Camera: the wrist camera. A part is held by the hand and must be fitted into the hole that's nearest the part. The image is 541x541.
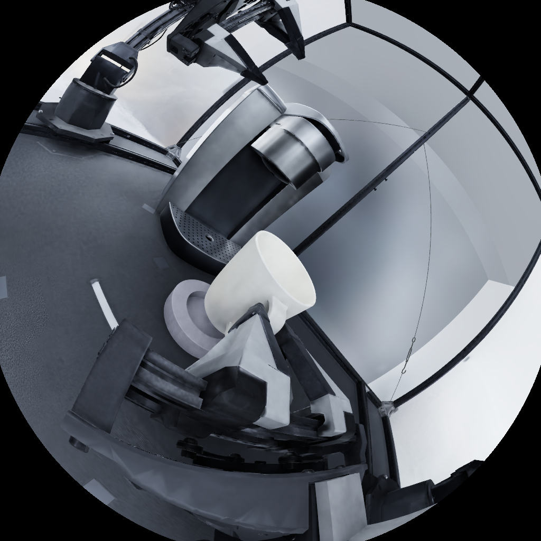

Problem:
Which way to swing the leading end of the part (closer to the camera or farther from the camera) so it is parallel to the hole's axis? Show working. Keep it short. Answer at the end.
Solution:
If it were straight, the part would be seen about 55° from end-on
It's seen about 49° from end-on
Its rear end leans 55 - 49 = 6° closer to the camera, so its leading end points farther from the camera
Answer: closer
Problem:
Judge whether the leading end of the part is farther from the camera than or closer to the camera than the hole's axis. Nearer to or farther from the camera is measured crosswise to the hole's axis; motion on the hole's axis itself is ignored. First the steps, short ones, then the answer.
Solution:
Leading end at [226, 311], hole at [210, 313]
Gap along the axis ≈ 33.1 mm
Pushed straight in, it lands at [209, 326]
Its miss has a component of 9.5 px closer to the camera
Scale that way ≈ 0.52 px/mm
Offset = 9.5 / 0.52 = 18.3 mm
Answer: closer
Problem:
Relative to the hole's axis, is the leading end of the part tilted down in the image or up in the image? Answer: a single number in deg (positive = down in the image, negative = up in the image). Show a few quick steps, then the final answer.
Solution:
Leading end at [226, 311]
50 mm back along its center line: [259, 288]
If it were straight, that would be at [258, 283]
The difference has a component of 3.3 px down in the image
At about 1.05 px/mm, that's 3.3 / 1.05 = 3.1 mm
Its rear end leans asin(3.1 / 50) = 4° that way, so its leading end points up in the image
Answer: -4
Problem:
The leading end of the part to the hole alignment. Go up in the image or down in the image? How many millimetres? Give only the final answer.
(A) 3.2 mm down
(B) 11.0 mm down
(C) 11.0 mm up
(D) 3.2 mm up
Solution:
C
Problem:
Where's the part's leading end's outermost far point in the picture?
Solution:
[238, 300]
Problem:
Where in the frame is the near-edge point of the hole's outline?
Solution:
[196, 326]
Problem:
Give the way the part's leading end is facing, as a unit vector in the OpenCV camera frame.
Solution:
[-0.73, 0.56, 0.41]
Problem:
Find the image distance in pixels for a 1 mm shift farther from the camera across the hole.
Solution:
0.5
